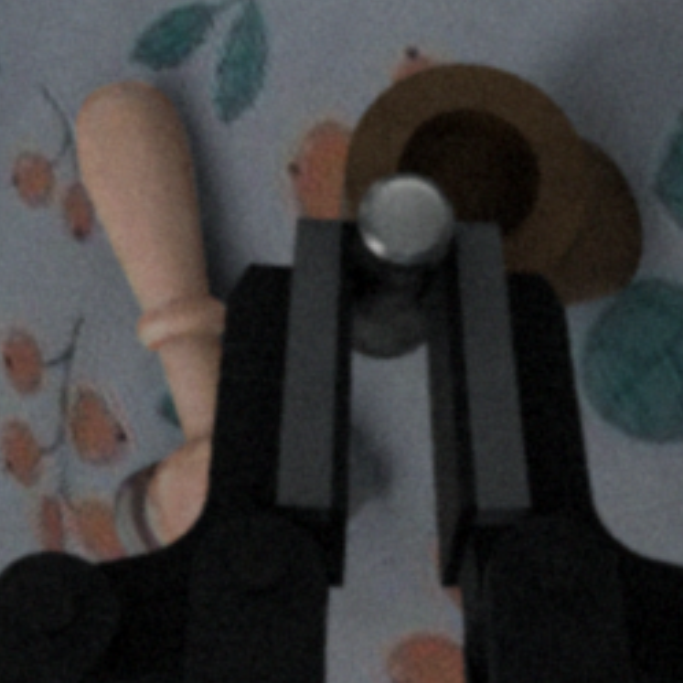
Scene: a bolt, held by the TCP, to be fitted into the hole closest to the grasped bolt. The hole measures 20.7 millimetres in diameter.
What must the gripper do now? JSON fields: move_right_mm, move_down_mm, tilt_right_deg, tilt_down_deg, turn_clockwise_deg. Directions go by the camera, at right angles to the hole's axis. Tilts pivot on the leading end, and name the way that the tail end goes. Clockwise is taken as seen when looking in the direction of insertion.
{"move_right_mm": 11.8, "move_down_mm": -19.6, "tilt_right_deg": 1, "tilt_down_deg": 0, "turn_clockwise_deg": 0}
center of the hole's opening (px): (469, 176)
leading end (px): (383, 303)
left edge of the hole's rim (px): (397, 172)
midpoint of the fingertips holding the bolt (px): (394, 314)
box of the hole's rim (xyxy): [397, 108, 540, 245]
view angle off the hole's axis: 18°
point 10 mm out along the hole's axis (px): (478, 155)
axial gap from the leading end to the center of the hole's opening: 1.5 mm
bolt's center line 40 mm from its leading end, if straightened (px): (407, 238)
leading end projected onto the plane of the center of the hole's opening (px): (382, 305)
